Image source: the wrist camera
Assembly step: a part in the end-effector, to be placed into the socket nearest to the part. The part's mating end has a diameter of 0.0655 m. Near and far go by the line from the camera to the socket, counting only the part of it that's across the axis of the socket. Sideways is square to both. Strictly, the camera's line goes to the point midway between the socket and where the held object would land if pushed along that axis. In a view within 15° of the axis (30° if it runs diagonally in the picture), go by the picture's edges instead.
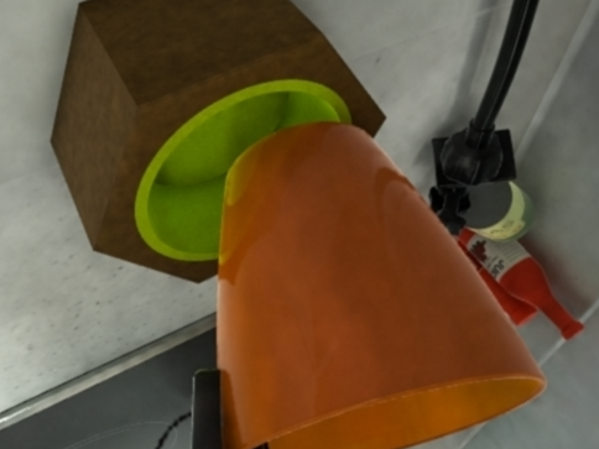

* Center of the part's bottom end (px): (301, 171)
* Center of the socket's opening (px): (250, 180)
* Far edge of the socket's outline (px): (285, 223)
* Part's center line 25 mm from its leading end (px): (322, 239)
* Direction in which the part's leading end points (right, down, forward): [-0.21, -0.81, 0.55]
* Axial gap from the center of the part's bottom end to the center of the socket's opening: 7.3 mm
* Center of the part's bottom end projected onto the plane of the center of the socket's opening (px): (289, 156)
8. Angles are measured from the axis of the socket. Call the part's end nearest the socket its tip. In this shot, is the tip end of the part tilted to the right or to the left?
It's tilted to the right.
